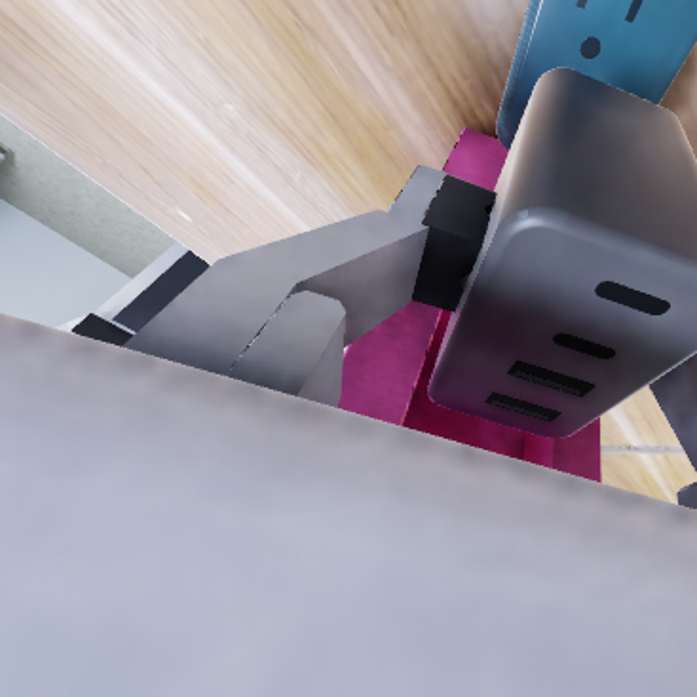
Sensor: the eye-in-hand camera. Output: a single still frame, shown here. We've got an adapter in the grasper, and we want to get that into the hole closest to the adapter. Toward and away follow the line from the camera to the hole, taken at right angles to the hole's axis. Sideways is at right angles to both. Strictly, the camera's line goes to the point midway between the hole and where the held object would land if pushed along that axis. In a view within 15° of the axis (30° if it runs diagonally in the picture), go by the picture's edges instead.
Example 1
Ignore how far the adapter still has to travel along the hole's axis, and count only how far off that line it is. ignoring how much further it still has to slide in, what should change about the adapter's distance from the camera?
make it closer
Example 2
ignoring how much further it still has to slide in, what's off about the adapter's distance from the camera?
it's too far
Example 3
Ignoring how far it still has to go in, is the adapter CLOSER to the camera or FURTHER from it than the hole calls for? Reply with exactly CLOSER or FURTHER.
FURTHER
